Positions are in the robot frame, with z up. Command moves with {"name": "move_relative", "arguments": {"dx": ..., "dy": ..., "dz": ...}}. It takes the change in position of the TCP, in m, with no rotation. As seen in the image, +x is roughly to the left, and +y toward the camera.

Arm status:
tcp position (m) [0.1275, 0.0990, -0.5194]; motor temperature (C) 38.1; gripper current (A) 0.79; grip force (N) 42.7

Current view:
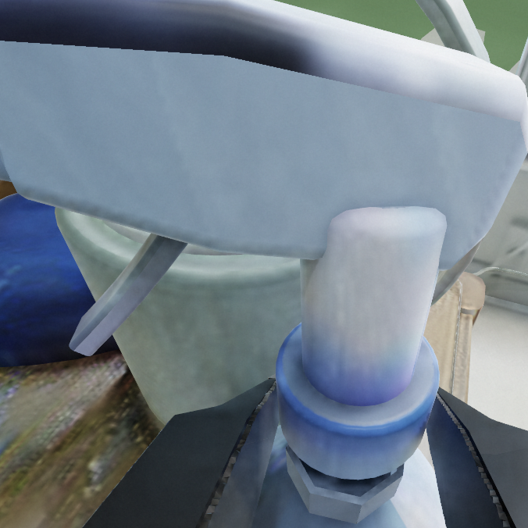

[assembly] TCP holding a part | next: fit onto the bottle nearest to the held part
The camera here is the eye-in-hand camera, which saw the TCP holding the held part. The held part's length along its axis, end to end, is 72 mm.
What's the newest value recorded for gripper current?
0.79 A
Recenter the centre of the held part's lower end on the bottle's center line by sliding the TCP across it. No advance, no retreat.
{"name": "move_relative", "arguments": {"dx": 0.0004, "dy": 0.0055, "dz": 0.0000}}
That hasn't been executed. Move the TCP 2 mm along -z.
{"name": "move_relative", "arguments": {"dx": 0.0000, "dy": 0.0000, "dz": -0.0020}}
